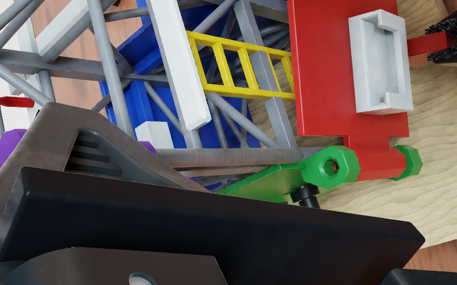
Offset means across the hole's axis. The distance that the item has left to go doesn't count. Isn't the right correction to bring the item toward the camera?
Yes
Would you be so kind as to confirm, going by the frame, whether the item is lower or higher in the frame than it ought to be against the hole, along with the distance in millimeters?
Higher, 5 mm
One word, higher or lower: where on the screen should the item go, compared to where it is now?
lower
